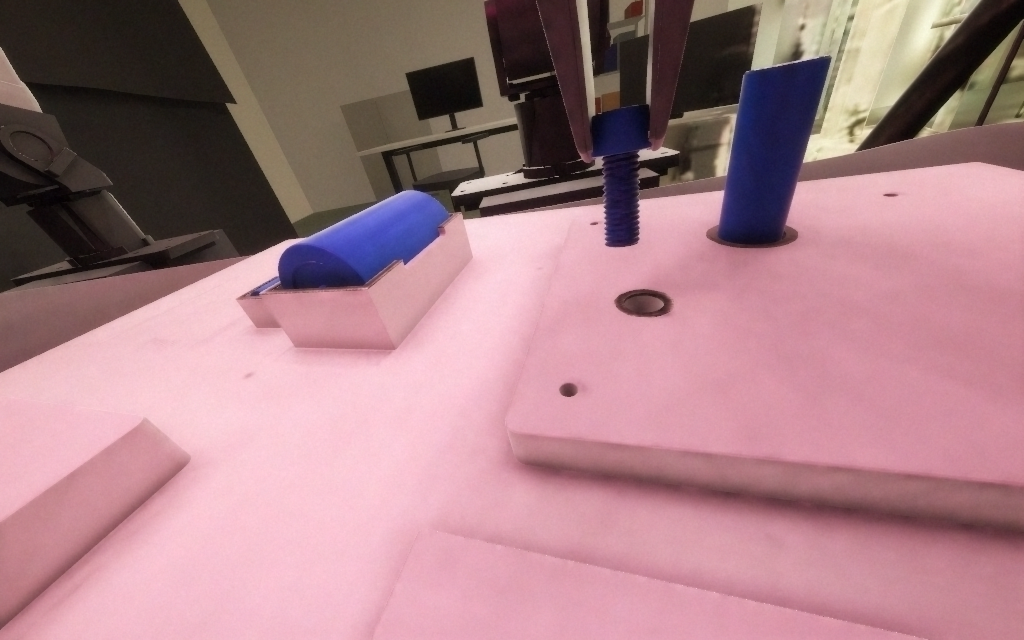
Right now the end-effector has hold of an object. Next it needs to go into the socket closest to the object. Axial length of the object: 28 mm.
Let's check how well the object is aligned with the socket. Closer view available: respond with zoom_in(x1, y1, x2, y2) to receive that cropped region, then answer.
zoom_in(490, 100, 750, 360)
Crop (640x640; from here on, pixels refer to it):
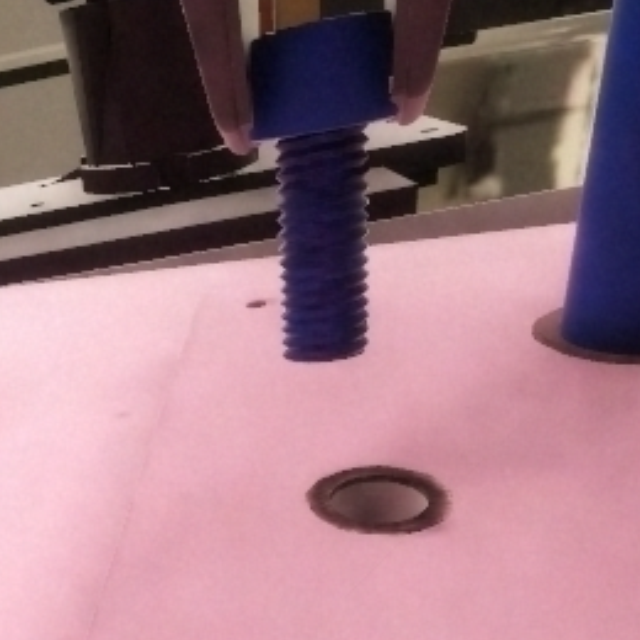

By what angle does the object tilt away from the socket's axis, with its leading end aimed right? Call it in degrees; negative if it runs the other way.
1

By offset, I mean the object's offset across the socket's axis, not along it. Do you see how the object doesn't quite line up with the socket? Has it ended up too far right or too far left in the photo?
It's ended up too far left.

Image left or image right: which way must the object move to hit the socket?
Image right

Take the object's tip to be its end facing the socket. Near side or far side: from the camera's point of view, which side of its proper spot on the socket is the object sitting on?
Far side

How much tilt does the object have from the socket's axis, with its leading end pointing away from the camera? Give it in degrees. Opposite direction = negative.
-8

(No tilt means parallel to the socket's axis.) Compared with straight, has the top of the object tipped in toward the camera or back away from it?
It has tipped 8 degrees back away from the camera.
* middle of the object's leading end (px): [324, 353]
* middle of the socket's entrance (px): [378, 498]
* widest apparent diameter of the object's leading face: 86 px
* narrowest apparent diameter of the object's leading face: 19 px
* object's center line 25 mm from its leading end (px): [319, 68]
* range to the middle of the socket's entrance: 8.2 cm
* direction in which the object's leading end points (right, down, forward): [0.16, 0.90, 0.41]
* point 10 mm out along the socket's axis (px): [382, 402]
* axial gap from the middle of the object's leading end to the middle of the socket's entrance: 11 mm
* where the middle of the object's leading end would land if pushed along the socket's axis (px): [324, 450]
